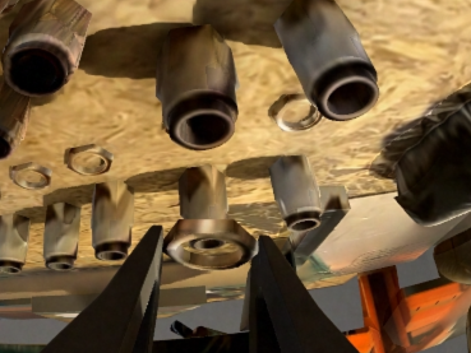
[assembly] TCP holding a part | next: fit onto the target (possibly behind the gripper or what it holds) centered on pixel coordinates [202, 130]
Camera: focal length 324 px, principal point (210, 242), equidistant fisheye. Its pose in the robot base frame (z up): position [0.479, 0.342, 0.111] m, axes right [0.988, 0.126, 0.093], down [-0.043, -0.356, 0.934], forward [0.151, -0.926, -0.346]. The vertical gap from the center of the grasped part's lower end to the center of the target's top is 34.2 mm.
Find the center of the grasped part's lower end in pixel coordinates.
(209, 241)
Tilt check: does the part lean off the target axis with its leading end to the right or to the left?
right
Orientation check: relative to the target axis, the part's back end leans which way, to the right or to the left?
left
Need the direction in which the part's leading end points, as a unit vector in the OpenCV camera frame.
[0.05, -0.89, 0.46]
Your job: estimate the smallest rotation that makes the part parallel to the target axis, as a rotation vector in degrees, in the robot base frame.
[6, 9, 0]
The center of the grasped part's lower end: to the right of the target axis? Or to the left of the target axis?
left
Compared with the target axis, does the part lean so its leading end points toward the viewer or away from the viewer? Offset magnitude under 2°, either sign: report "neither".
away
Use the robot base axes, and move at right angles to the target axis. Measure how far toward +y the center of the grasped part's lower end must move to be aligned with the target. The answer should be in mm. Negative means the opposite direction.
9.3
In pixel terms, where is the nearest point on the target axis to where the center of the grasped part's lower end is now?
(212, 229)
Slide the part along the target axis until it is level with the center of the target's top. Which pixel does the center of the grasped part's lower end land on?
(200, 148)
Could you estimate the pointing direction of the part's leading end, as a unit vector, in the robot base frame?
[0.16, -0.10, -0.98]
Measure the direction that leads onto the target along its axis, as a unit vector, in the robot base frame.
[0.00, 0.00, -1.00]
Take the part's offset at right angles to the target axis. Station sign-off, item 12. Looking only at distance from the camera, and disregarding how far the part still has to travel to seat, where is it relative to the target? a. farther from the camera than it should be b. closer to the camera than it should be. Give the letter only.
a
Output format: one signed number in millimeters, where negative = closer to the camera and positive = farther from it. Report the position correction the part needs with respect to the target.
-9.2
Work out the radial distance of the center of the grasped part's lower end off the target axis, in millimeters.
9.3 mm
